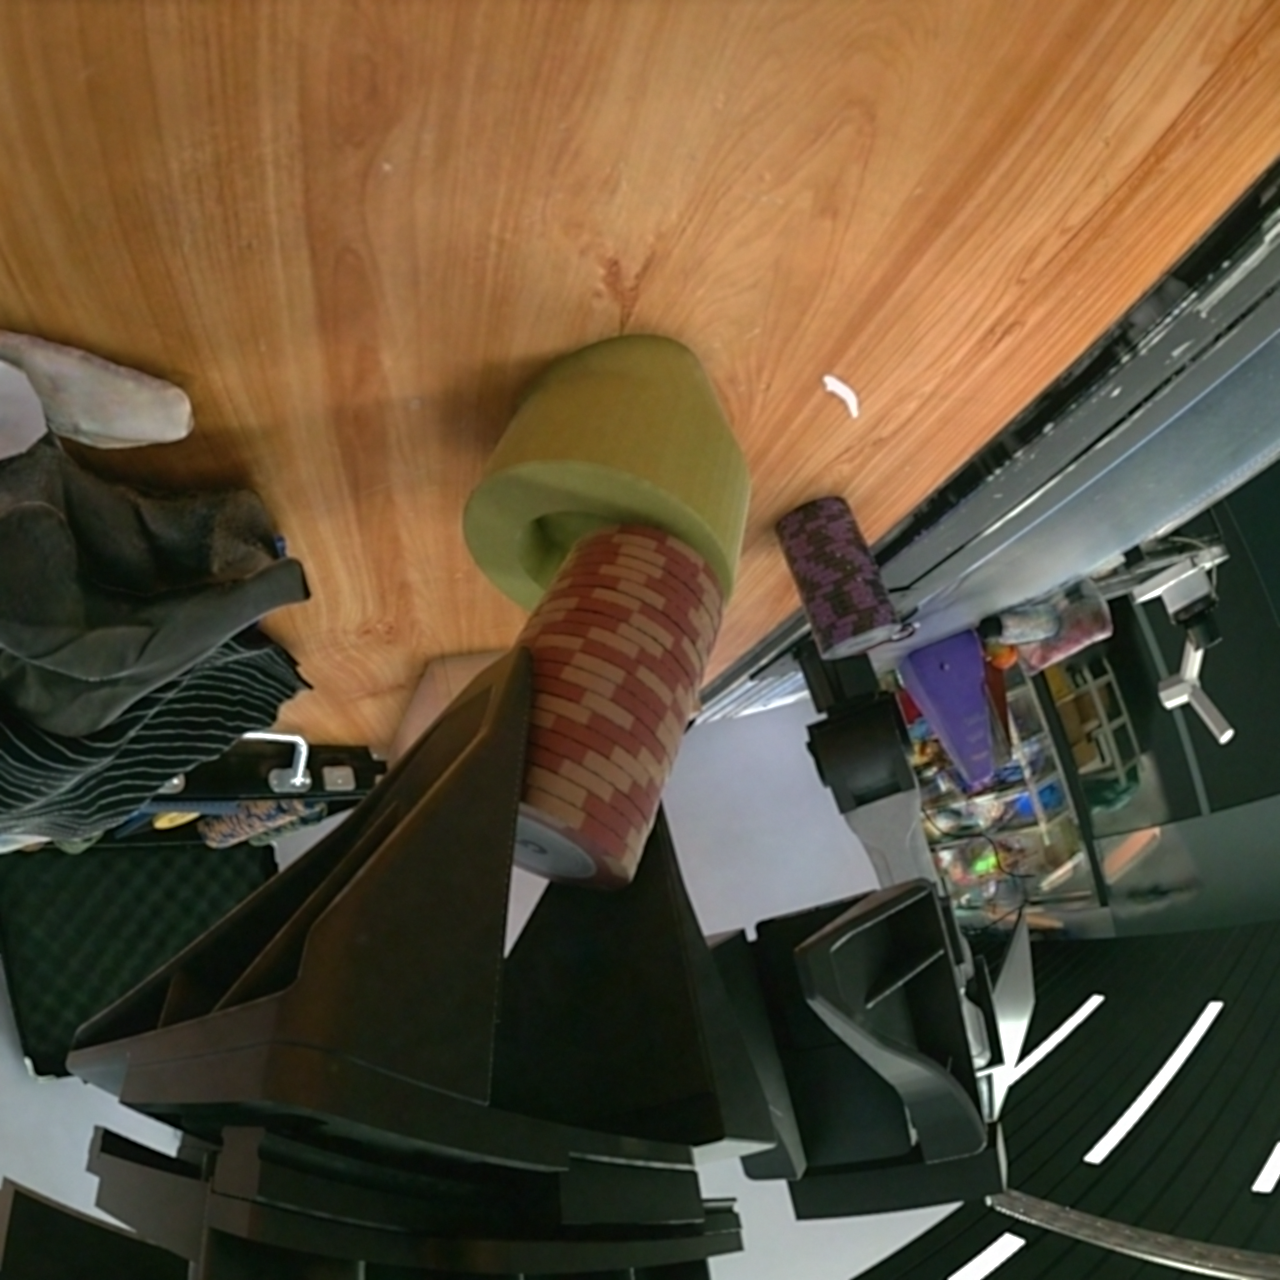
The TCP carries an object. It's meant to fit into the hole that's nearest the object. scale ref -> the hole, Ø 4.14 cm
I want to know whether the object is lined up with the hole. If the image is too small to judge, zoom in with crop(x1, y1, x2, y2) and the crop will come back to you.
crop(350, 300, 1020, 970)
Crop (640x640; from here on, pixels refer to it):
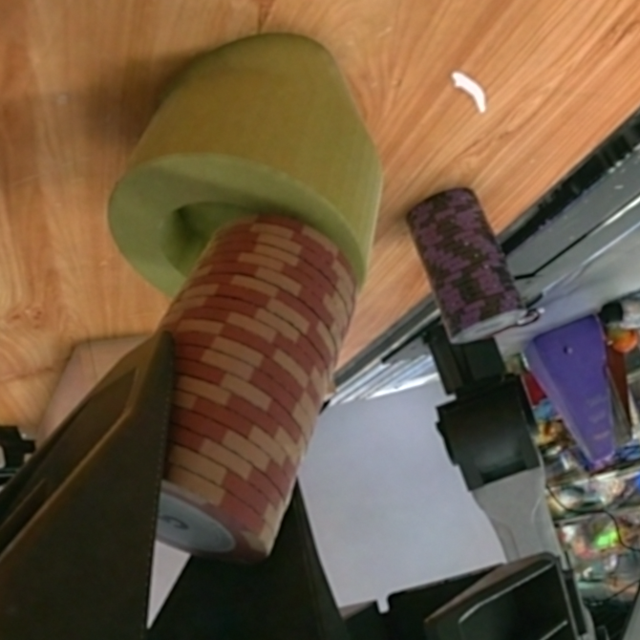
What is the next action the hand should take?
Tilt the object's rear end 7.2 deg to the right and 7.1 deg away from the viewer, pivoting on its leading end. Move the object 13.5 mm to the left and 7.3 mm away from the viewer. Then push it straight in.
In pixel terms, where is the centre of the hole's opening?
[231, 255]
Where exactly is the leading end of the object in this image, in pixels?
[280, 277]
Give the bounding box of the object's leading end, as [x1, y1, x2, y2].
[207, 213, 358, 331]
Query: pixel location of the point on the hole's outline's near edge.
[244, 206]
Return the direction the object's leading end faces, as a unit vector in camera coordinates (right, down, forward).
[0.32, -0.73, 0.61]
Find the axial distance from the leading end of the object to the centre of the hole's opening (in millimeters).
7.0 mm
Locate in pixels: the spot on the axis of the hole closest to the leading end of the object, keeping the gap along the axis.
[224, 276]
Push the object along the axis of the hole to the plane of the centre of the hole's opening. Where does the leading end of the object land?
[287, 255]
